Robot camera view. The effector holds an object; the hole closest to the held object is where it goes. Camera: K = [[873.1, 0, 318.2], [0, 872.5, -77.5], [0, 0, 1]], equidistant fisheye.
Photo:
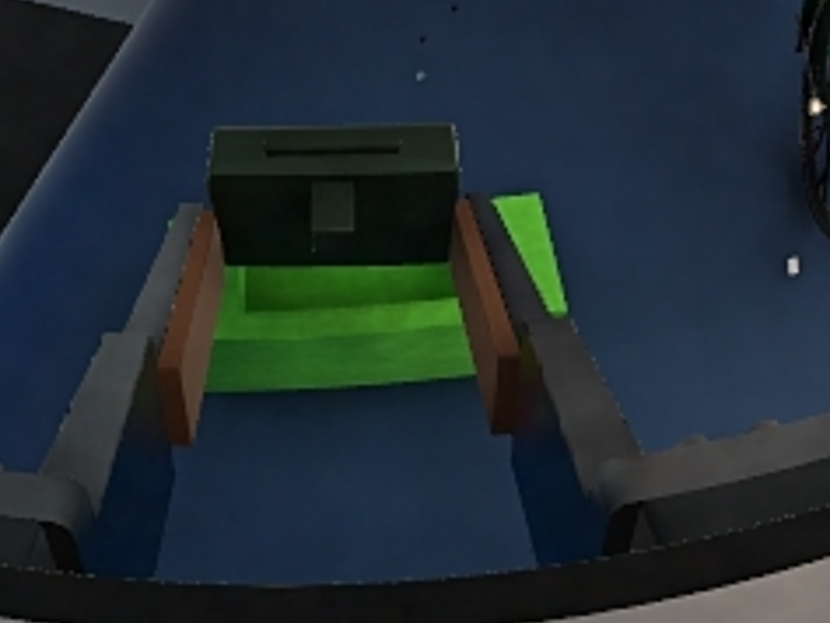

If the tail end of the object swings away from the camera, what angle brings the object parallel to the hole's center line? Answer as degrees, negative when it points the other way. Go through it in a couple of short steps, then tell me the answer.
Leading end at [337, 238]
30 mm back along its center line: [332, 145]
If it were straight, that would be at [331, 145]
The difference has a component of 0.2 px away from the camera
At about 4.84 px/mm, that's 0.2 / 4.84 = 0.0 mm
Its tail end leans asin(0.0 / 30) = 0° that way
Final answer: 0
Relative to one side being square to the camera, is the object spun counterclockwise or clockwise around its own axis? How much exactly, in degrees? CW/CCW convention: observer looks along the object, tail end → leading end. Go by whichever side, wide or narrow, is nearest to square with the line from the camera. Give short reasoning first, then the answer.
Across its leading end, its midline runs from [226, 238] to [448, 235]
Square to the camera, that would run from [225, 241] to [448, 231]
So it's rolled about 2° clockwise
Final answer: clockwise, 2 degrees
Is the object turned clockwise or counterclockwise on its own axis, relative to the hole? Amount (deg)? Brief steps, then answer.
Across its leading end, its midline runs from [226, 238] to [448, 235]
Matched to the hole, that would run from [225, 243] to [447, 229]
So it's rolled about 3° clockwise
Final answer: clockwise, 3 degrees
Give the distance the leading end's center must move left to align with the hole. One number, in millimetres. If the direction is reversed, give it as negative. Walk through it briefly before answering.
Leading end at [337, 238], hole at [352, 269]
Gap along the axis ≈ 15.5 mm
Pushed straight in, it lands at [339, 276]
Its miss has a component of 13.2 px left
Scale that way ≈ 4.9 px/mm
Offset = 13.2 / 4.9 = 2.7 mm
Final answer: -2.7
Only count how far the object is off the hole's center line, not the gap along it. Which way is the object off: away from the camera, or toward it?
toward
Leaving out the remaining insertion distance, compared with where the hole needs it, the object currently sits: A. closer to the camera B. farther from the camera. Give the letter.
A
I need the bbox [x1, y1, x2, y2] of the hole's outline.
[238, 224, 470, 313]
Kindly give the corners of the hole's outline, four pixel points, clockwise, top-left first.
[238, 239], [458, 224], [470, 296], [238, 313]
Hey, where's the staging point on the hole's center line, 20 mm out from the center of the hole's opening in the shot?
[350, 219]
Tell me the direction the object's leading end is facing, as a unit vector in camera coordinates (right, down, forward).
[0.04, 0.78, 0.62]
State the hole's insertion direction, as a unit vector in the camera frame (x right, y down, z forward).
[0.04, 0.78, 0.62]
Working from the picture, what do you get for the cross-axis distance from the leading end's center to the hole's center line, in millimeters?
3.1 mm
